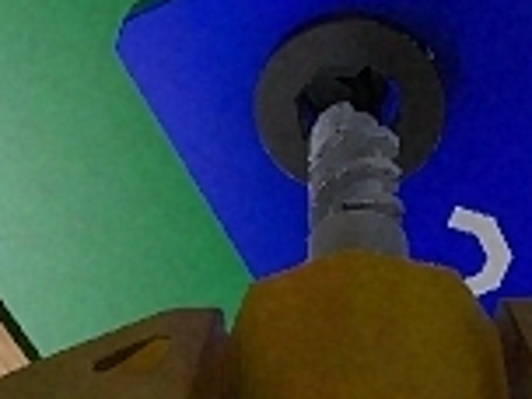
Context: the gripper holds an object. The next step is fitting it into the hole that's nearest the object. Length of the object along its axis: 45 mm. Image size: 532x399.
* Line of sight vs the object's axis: 43°
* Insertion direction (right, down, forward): [0.00, -0.36, 0.93]
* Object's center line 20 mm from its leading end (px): x=357, y=263
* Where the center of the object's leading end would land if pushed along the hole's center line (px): x=352, y=108
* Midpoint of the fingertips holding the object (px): x=364, y=344
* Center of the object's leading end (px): x=353, y=128
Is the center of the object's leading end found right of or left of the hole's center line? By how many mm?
0.3 mm right
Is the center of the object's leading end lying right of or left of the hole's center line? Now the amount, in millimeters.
0.3 mm right
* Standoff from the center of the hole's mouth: 5.6 mm
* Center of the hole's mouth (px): x=350, y=111
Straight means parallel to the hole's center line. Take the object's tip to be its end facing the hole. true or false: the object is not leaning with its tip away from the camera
true
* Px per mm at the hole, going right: 8.1
